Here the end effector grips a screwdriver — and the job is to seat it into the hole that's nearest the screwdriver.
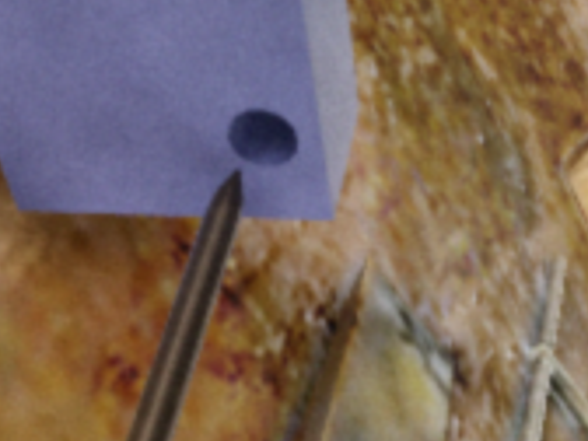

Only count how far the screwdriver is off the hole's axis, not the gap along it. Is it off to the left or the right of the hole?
left
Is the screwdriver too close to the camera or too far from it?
Too far
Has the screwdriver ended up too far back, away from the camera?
Yes
